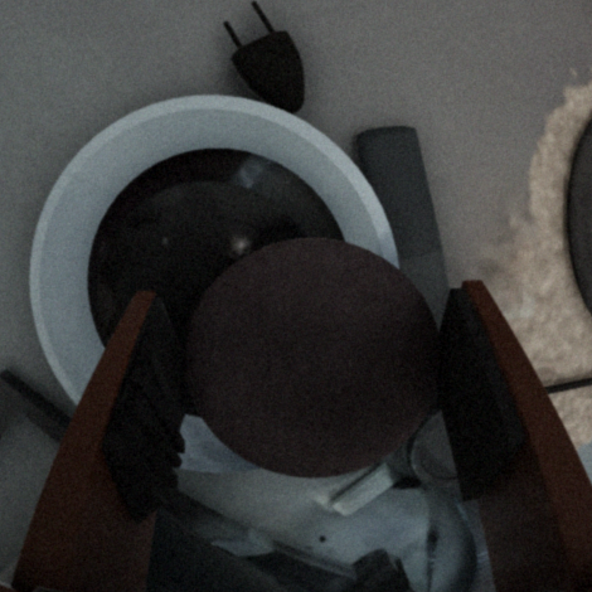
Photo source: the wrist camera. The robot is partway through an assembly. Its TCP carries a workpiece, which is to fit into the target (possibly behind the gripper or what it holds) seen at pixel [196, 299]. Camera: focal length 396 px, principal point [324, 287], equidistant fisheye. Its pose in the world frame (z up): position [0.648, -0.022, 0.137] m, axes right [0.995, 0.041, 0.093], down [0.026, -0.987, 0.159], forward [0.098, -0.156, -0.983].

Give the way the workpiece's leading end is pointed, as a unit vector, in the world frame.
[0.07, 0.01, -1.00]
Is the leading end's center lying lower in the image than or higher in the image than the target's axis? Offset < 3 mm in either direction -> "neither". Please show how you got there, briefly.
Leading end at [312, 365], target at [196, 299]
Gap along the axis ≈ 19.6 mm
Pushed straight in, it lands at [308, 341]
Its miss has a component of 43.1 px down in the image
Scale that way ≈ 3.57 px/mm
Offset = 43.1 / 3.57 = 12.1 mm
Answer: Lower
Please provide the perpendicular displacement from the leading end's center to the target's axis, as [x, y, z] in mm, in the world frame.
[-30.8, 10.8, 0.0]
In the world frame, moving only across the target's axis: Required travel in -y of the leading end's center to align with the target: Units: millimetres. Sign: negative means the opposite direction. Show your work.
Move right ≈ -30.3 mm, along [1.00, 0.04, 0.00]
Move down in the image ≈ -12.1 mm, along [0.04, -1.00, 0.00]
y: -30.3 × 0.04 + -12.1 × -1.0 = 10.9 mm
Answer: -10.9
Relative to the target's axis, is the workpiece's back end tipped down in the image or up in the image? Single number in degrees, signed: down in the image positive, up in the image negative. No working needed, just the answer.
0
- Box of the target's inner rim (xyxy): [40, 109, 386, 462]
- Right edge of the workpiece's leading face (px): [436, 362]
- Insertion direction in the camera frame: [-0.09, -0.16, 0.98]
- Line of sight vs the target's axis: 17°
